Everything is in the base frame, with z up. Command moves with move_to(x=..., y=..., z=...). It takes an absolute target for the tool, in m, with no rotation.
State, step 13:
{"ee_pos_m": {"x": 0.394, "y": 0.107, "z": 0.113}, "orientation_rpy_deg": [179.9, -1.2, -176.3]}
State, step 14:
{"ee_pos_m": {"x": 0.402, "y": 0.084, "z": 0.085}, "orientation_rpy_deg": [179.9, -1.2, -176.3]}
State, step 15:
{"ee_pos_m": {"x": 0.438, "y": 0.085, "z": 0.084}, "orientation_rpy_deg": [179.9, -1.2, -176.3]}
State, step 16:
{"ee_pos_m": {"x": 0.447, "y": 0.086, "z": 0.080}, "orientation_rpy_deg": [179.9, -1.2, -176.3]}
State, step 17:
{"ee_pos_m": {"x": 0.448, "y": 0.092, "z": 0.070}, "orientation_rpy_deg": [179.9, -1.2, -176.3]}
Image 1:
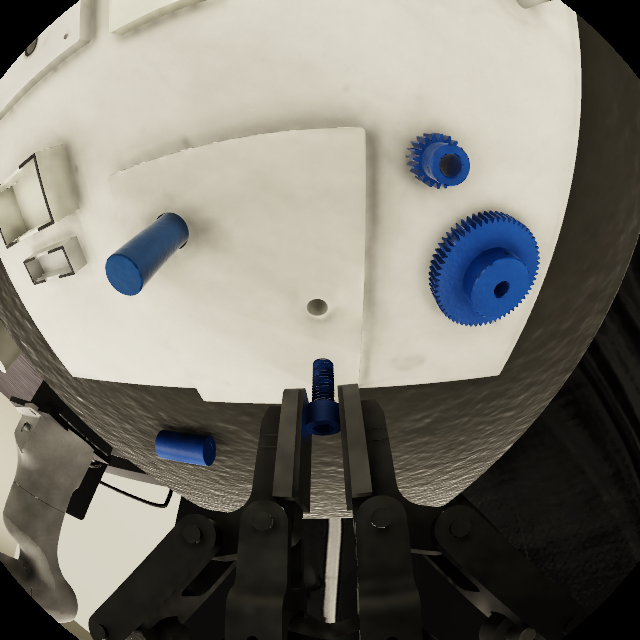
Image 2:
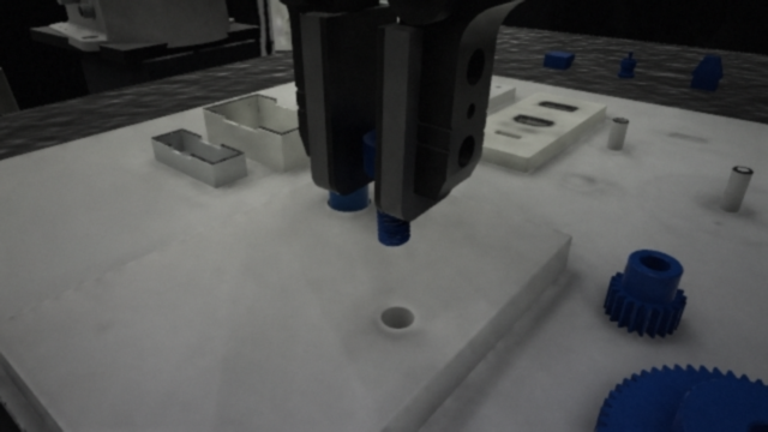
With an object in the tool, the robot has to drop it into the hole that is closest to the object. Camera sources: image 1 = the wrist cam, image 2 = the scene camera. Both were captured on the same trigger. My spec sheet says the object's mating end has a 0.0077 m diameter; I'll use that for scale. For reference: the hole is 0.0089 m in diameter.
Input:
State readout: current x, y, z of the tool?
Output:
{"x": 0.448, "y": 0.092, "z": 0.070}
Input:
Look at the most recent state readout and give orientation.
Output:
[179.9, -1.2, -176.3]
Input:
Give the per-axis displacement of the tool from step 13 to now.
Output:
{"x": 0.054, "y": -0.015, "z": -0.043}
